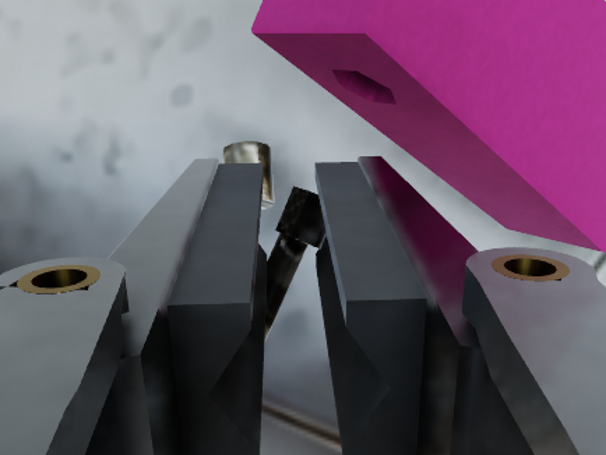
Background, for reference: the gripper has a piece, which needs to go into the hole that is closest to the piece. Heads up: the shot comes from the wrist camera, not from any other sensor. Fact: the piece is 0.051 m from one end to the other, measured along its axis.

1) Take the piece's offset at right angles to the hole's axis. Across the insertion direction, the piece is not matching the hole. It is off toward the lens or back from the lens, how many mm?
Back from the lens, 2.0 mm.

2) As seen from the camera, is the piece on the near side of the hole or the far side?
far

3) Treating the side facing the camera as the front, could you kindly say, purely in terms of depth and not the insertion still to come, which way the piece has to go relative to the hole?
Toward the front

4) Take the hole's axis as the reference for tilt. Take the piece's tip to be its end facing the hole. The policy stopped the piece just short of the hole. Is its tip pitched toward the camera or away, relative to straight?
Its tip is pitched toward the camera.
